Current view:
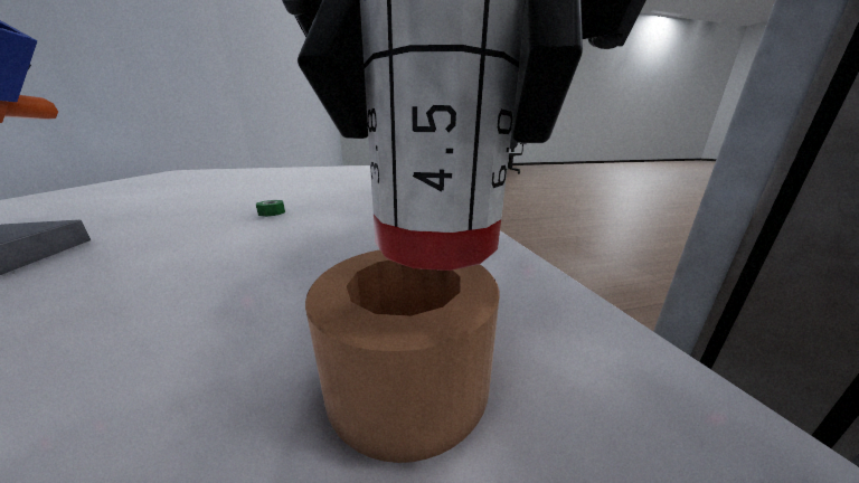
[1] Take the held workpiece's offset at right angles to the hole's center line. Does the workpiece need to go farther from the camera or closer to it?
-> Farther from the camera, by 7.3 mm.

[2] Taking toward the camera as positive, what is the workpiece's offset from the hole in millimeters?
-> 7.3 mm

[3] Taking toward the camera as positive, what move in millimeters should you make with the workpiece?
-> -7.3 mm

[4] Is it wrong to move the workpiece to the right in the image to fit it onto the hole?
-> Yes

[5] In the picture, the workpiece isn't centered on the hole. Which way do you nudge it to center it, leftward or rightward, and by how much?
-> Leftward, 8.9 mm

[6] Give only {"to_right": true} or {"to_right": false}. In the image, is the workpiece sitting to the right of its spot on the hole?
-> {"to_right": true}
